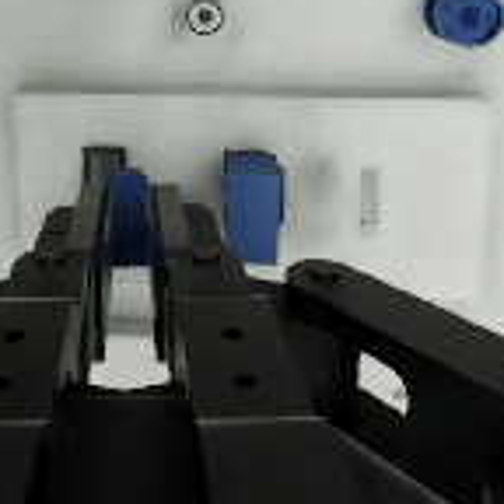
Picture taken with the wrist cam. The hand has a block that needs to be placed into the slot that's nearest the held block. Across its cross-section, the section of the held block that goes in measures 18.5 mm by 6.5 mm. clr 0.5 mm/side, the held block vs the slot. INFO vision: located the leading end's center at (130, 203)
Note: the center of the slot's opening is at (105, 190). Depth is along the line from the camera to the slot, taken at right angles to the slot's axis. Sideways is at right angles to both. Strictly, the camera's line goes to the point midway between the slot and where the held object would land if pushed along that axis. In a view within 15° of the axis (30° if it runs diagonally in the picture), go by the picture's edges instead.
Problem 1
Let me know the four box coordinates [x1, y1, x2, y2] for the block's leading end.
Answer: [117, 168, 143, 238]

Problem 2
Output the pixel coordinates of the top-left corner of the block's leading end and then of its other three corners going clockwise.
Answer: (117, 168), (142, 168), (143, 238), (118, 238)

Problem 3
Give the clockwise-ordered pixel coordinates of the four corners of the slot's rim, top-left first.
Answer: (89, 153), (118, 154), (120, 227), (92, 225)

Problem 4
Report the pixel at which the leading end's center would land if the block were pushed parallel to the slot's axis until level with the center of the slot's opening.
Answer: (131, 201)

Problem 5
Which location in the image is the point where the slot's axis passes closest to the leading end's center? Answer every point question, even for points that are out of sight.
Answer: (104, 192)

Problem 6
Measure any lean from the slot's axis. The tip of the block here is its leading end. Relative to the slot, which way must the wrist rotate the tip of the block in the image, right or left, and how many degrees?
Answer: Right, 7 degrees

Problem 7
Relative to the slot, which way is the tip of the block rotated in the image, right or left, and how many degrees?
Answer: Left, 7 degrees

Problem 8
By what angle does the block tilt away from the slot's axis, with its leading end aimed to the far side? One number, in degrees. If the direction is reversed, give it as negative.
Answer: 5

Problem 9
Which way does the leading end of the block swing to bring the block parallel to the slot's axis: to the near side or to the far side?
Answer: Near side

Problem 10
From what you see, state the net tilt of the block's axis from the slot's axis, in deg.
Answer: 8°
